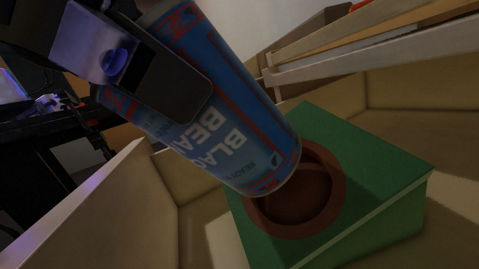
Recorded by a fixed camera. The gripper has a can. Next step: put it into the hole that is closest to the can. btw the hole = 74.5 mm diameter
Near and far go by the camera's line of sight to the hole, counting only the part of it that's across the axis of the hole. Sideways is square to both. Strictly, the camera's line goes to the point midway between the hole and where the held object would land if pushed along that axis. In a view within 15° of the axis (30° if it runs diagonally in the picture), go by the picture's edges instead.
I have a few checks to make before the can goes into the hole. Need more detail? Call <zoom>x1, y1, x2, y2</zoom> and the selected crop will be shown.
<zoom>180, 59, 390, 269</zoom>
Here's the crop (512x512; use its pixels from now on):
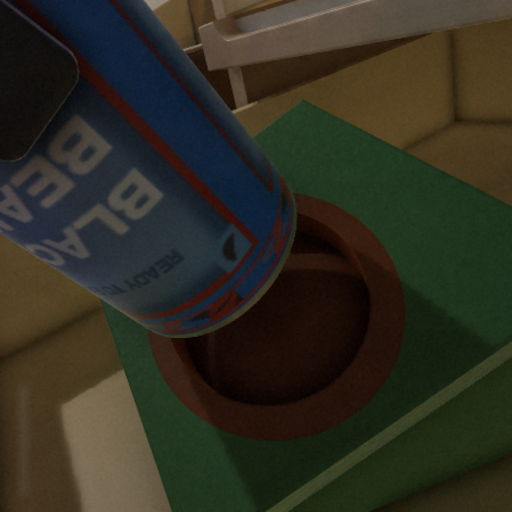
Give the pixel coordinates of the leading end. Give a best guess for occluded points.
(201, 240)
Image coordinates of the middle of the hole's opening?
(254, 292)
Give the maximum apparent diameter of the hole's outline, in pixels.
204 px
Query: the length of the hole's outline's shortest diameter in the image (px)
194 px
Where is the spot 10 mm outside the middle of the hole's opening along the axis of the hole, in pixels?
(246, 280)
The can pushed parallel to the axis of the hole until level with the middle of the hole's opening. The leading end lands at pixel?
(223, 267)
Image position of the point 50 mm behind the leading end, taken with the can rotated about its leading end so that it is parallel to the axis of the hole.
(132, 152)
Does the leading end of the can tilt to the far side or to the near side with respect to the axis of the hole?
near side
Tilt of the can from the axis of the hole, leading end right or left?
right
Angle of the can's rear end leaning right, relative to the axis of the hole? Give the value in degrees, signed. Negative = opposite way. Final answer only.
-7
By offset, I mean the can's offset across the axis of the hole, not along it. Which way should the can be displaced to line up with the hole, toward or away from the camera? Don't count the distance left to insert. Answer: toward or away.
toward
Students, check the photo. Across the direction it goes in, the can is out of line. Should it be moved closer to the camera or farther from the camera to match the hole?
Closer
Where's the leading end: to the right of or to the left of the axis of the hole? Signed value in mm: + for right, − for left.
-3.9
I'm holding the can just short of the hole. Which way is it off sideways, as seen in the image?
Left.
